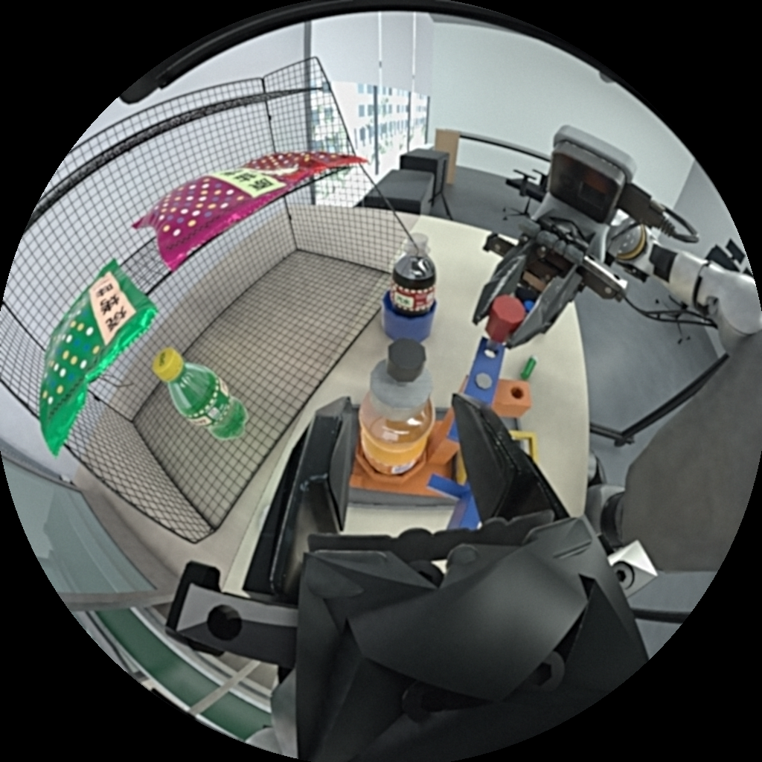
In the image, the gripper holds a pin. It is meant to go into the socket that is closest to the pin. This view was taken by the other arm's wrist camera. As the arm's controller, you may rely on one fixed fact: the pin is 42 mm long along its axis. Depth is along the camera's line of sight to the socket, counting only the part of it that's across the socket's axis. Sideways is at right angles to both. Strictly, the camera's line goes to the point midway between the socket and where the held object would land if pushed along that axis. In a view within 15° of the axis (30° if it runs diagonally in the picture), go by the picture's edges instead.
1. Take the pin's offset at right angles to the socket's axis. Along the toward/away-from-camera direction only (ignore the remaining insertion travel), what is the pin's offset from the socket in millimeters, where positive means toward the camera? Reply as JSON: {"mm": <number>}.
{"mm": 1.9}
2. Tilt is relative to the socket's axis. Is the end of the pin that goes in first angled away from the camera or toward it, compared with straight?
away
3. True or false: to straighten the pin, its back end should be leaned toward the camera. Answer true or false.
false
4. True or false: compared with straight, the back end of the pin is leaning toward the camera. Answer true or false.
true
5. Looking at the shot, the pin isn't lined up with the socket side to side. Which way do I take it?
Right
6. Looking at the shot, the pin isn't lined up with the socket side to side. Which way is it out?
Left
